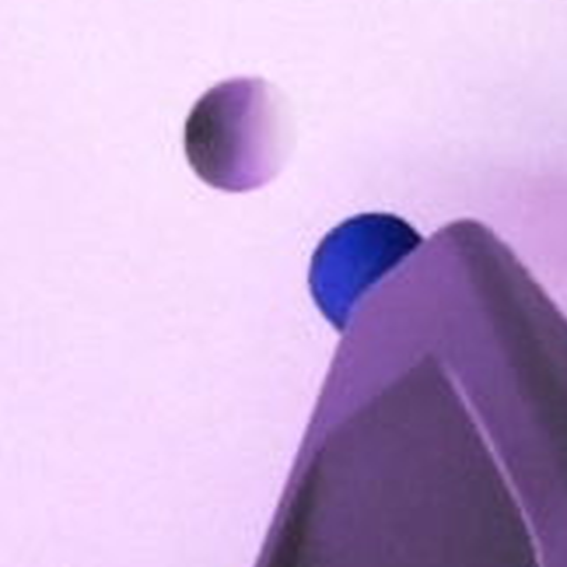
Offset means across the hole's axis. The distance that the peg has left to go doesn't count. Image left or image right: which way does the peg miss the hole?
Image right
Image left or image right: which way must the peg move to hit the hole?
Image left
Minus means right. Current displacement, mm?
-1.0 mm
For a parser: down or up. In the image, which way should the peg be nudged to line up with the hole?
up
